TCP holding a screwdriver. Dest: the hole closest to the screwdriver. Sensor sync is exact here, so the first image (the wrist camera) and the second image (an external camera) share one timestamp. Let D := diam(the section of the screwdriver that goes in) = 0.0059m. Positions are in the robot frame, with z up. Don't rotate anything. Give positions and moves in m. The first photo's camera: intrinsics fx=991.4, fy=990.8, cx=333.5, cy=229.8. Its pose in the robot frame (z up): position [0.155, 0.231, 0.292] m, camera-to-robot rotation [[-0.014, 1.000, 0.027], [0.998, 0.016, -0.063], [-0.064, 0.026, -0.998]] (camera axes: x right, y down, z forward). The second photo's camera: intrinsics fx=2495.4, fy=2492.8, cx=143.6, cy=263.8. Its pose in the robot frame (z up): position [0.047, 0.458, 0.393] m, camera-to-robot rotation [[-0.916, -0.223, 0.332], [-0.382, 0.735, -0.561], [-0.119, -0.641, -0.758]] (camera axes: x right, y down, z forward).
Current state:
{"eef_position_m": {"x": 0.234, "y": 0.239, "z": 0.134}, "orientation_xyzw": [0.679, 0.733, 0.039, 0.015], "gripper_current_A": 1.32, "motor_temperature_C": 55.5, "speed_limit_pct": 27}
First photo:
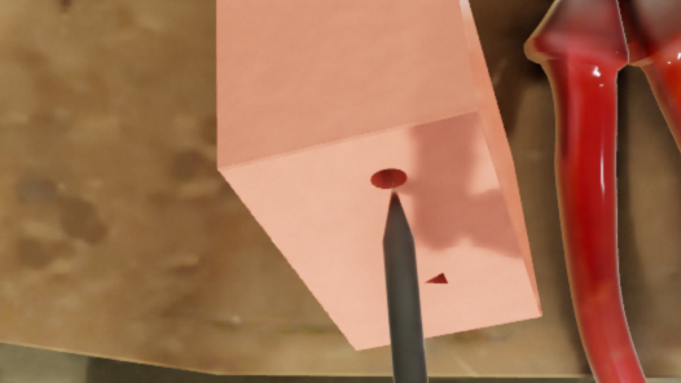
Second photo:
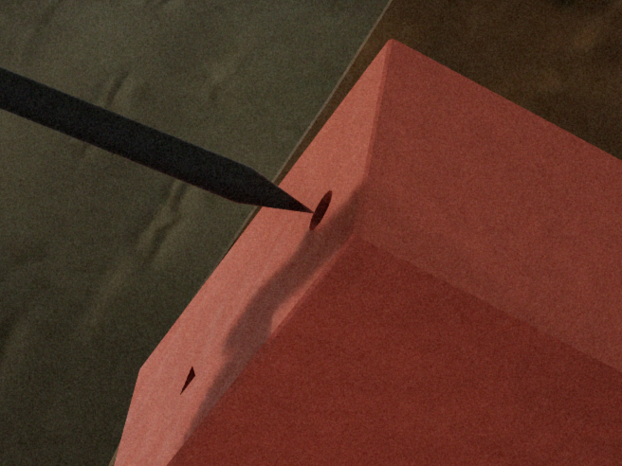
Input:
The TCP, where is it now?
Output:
{"x": 0.234, "y": 0.239, "z": 0.134}
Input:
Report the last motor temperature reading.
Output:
55.5 C
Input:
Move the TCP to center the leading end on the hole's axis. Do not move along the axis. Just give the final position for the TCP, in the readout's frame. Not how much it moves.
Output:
{"x": 0.234, "y": 0.238, "z": 0.134}
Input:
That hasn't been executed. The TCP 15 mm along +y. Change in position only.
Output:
{"x": 0.000, "y": 0.015, "z": 0.000}
